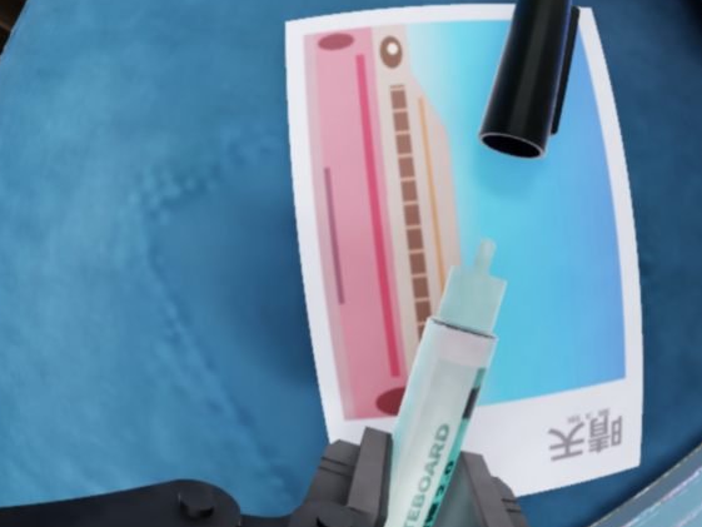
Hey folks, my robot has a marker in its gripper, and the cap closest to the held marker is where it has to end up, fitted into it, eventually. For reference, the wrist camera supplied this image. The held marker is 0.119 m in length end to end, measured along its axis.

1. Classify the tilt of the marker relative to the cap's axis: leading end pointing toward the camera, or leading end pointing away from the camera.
away

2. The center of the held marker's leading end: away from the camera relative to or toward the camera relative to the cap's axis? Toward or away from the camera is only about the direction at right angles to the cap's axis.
toward

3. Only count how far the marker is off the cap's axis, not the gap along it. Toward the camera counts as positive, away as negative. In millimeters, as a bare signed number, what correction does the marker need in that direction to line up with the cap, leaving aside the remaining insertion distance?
-2
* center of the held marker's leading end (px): [489, 238]
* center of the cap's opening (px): [511, 146]
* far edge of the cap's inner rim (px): [509, 154]
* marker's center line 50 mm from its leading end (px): [423, 449]
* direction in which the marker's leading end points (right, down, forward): [0.29, -0.96, 0.06]

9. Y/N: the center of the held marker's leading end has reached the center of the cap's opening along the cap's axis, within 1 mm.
no
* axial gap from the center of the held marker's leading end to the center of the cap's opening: 22 mm
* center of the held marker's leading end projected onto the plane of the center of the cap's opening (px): [513, 144]
